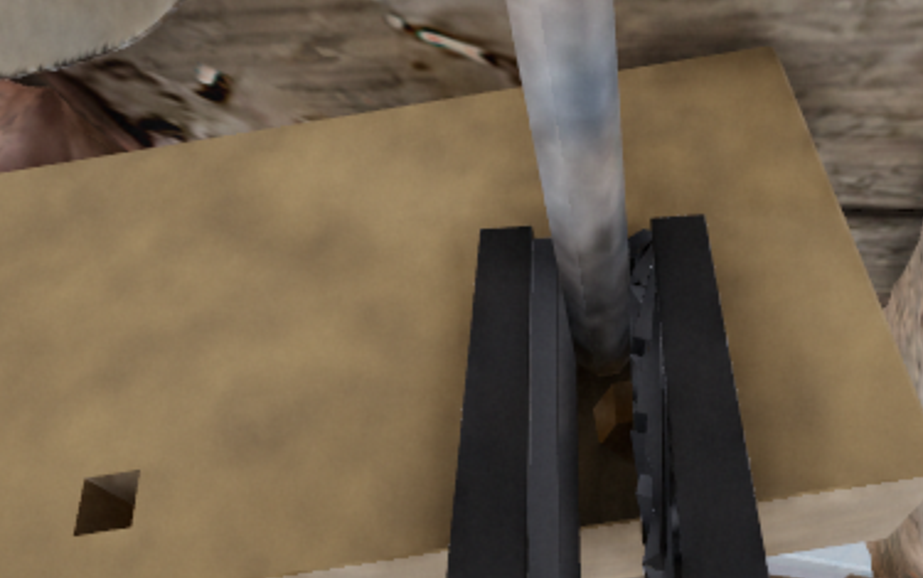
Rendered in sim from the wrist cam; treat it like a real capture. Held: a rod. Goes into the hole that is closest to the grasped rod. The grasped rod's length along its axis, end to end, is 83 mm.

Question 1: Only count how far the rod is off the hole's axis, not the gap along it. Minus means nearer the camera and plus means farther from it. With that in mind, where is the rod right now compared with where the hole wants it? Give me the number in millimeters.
+9 mm

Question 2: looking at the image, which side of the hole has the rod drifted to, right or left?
left

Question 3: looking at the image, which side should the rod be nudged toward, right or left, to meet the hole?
right

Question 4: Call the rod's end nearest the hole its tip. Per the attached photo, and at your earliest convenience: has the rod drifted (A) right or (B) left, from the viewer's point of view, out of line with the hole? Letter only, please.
B
